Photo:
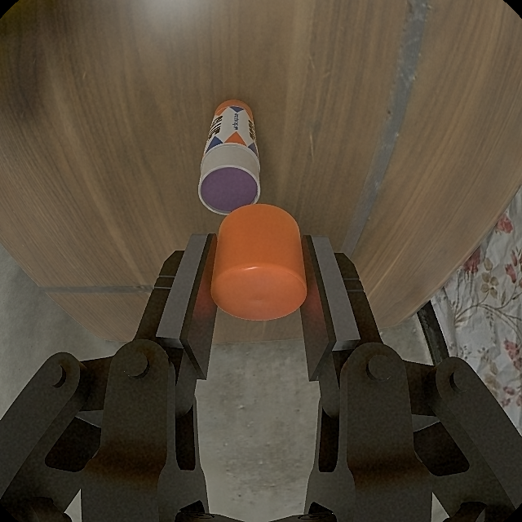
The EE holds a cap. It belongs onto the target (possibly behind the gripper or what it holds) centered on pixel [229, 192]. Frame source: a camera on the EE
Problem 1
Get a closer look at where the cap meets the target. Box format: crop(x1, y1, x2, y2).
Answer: crop(130, 110, 380, 360)
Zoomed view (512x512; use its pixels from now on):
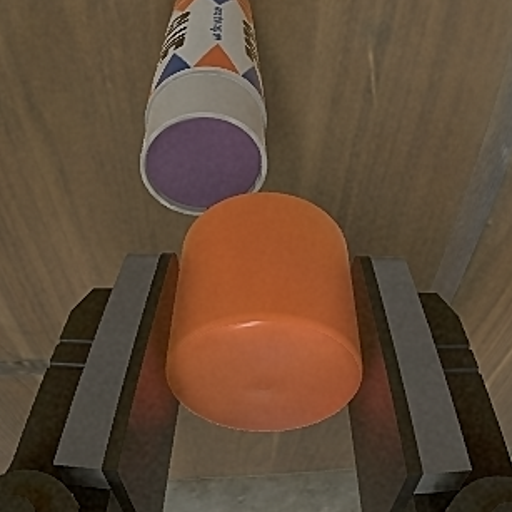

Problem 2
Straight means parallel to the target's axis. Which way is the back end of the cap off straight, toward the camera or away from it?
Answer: Toward the camera, by 4°.

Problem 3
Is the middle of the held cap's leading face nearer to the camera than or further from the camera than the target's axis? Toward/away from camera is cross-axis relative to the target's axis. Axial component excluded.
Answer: Further

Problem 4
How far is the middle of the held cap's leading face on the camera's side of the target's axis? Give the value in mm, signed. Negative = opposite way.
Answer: -2.4

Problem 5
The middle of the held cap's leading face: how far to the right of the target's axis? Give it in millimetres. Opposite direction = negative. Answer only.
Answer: +10.3

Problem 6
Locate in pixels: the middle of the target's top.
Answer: (203, 168)

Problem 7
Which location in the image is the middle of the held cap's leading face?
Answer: (264, 260)

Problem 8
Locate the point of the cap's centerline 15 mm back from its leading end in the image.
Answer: (264, 330)

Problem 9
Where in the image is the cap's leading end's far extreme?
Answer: (263, 315)

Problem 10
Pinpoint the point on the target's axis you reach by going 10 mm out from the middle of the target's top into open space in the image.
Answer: (202, 201)

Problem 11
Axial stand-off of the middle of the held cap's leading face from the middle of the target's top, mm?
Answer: 23.0 mm

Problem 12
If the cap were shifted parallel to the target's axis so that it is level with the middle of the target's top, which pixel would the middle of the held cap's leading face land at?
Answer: (256, 176)

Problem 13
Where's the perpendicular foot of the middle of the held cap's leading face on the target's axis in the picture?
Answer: (200, 252)

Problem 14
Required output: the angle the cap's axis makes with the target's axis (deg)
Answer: 6
